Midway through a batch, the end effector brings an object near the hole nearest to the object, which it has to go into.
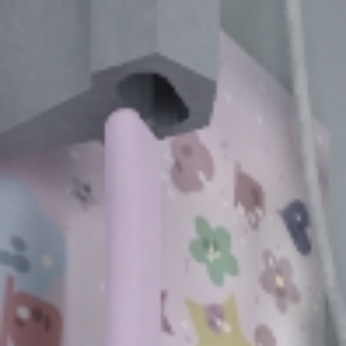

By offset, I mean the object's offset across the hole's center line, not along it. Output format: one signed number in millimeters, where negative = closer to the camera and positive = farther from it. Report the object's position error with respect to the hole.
-2.6
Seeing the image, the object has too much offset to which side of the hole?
The left
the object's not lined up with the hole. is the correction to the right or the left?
to the right
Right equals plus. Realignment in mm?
4.2 mm
